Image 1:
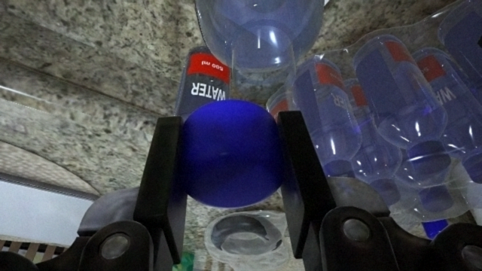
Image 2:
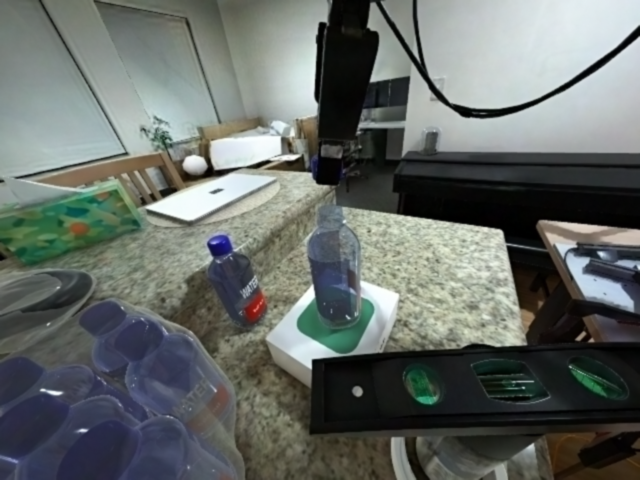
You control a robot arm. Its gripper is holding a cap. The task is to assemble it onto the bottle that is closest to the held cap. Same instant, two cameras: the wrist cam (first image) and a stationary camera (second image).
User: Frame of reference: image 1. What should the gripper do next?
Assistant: Tilt the cap's tail end 4° left and 2° farther from the camera, pivoting on its leading end. Shift the cap 12 mm right and 1 mm farther from the camera. Then push it straight on.
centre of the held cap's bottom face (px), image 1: (230, 135)
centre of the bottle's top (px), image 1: (263, 76)
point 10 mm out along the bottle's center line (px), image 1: (264, 93)
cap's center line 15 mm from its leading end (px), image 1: (232, 173)
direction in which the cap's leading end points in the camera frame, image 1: [-0.07, -0.74, 0.67]
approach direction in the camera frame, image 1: [0.01, -0.77, 0.64]
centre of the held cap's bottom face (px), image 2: (327, 176)
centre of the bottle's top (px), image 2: (330, 208)
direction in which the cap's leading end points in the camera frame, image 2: [0.06, 0.79, 0.61]
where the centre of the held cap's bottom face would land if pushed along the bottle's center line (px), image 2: (329, 204)
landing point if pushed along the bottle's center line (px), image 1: (232, 75)
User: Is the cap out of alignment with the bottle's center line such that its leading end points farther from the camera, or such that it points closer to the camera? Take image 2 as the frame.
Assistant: farther
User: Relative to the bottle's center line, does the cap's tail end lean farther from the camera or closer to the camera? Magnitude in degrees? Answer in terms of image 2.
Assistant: 4° closer
